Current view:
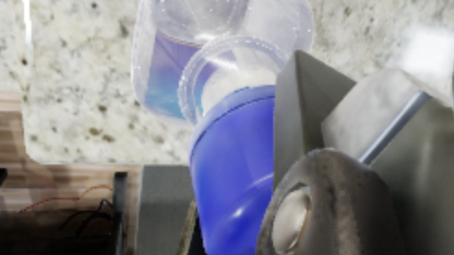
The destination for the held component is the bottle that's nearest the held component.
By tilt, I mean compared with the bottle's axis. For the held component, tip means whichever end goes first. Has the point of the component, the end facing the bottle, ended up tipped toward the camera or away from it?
Toward the camera
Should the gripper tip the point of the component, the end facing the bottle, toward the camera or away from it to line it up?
Away from it
